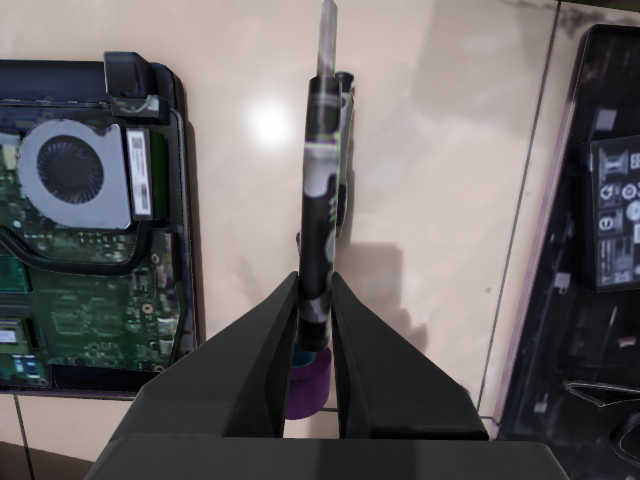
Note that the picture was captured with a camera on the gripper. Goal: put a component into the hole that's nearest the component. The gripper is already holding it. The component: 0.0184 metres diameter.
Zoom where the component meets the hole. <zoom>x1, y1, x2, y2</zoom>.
<zoom>200, 230, 390, 420</zoom>
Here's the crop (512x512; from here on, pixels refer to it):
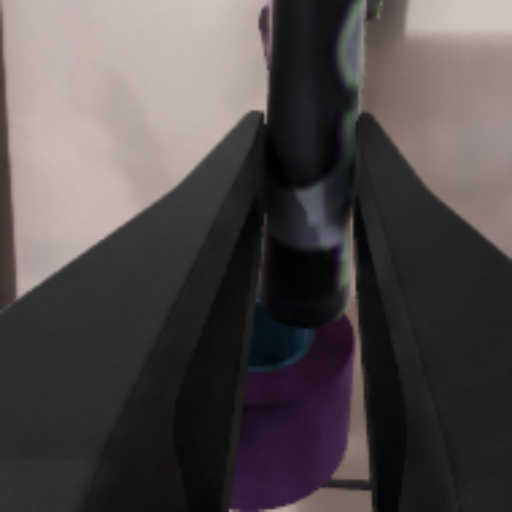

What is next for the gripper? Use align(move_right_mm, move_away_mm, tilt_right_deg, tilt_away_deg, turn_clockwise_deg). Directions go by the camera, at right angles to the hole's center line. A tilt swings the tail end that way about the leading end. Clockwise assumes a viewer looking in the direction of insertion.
align(-8.8, 0.9, 1, 9, 0)

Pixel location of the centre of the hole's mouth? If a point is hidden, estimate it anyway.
(259,331)

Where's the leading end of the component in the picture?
(304,298)

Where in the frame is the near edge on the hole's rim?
(255,367)

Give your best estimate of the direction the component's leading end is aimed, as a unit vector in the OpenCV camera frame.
[-0.05, 0.95, 0.32]

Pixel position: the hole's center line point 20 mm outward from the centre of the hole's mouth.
(262,239)

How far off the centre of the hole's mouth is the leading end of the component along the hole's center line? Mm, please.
8.3 mm

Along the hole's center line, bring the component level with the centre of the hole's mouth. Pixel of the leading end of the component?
(302,336)

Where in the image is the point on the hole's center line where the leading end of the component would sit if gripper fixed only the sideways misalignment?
(260,294)
